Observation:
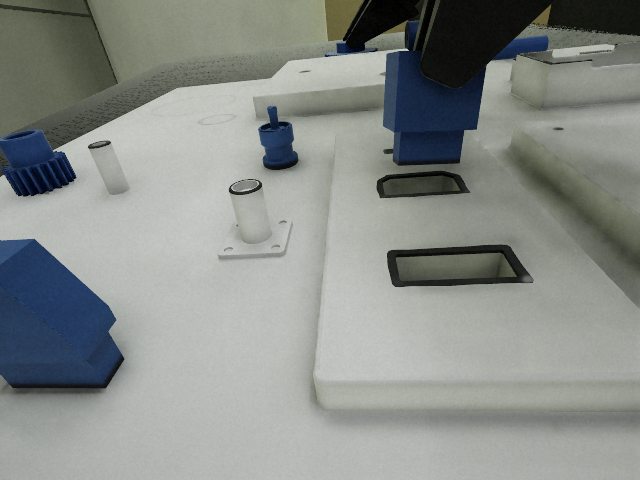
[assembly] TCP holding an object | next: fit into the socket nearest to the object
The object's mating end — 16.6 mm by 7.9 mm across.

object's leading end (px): x=424, y=161
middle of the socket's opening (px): x=419, y=183
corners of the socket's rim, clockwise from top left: x=381, y=177, x=451, y=172, x=462, y=190, x=384, y=195
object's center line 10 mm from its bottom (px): x=427, y=123
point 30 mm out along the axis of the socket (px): x=425, y=62
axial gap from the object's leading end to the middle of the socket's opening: 5.0 mm
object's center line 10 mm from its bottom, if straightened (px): x=426, y=124
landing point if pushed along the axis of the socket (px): x=423, y=178
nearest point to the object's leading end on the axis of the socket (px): x=420, y=166
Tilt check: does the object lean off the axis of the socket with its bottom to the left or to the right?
left
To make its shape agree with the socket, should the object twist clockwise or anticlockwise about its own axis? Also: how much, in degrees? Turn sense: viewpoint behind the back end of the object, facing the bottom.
8.8 degrees clockwise
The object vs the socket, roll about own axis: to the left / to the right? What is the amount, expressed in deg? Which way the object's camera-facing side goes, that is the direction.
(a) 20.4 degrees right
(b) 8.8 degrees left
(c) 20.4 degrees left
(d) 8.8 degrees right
d
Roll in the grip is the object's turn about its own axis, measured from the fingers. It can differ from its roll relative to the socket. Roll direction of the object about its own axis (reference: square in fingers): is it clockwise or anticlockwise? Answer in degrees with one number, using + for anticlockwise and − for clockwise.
9.2
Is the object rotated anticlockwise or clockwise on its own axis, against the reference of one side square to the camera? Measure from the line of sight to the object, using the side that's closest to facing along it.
anticlockwise
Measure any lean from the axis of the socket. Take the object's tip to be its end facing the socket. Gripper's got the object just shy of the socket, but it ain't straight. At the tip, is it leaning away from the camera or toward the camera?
Toward
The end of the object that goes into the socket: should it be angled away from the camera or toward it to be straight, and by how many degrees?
Away from the camera, 9.0°
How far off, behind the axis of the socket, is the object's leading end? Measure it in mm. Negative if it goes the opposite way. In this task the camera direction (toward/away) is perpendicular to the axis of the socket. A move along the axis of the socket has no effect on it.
3.5
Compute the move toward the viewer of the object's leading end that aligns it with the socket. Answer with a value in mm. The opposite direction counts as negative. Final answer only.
3.5
